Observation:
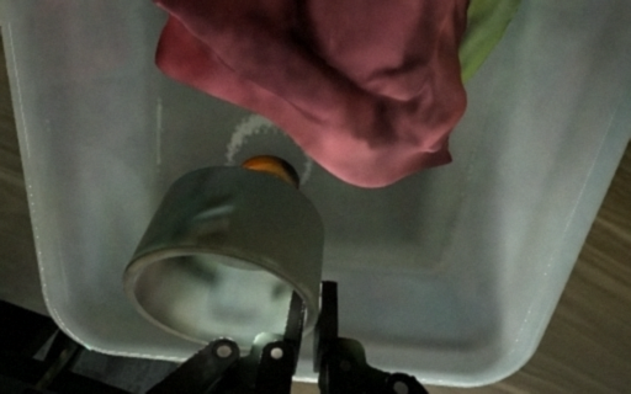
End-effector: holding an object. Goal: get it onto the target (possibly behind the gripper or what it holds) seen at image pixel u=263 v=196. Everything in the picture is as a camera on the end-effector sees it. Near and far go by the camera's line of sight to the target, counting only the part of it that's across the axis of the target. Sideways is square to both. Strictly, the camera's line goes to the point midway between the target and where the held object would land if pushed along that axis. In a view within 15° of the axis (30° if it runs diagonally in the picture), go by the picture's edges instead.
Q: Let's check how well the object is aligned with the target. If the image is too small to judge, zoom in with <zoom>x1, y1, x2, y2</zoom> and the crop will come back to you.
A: <zoom>100, 110, 350, 360</zoom>
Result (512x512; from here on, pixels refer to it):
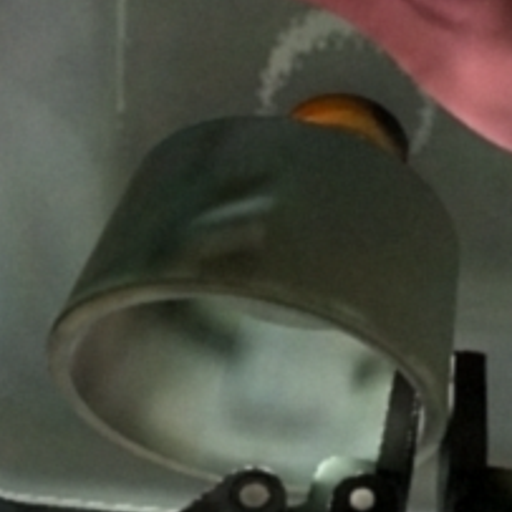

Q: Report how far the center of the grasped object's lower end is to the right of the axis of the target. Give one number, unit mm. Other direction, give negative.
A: -4.4

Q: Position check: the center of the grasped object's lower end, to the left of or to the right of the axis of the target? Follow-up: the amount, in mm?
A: 4.4 mm left

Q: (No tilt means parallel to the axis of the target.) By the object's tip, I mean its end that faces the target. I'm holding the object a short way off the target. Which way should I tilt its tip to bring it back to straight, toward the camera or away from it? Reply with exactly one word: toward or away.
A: away

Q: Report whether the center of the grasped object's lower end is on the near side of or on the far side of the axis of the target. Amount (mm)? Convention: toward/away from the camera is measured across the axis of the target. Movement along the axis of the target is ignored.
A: 0.3 mm to the near side

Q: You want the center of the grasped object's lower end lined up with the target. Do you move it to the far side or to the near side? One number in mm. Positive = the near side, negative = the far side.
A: -0.3
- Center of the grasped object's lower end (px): [295, 244]
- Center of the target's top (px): [334, 177]
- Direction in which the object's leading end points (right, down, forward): [0.08, -0.70, 0.71]
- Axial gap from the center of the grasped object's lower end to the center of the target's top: 54.0 mm
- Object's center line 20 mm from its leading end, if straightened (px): [281, 281]
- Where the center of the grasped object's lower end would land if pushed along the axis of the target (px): [322, 172]
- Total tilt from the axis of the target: 25°
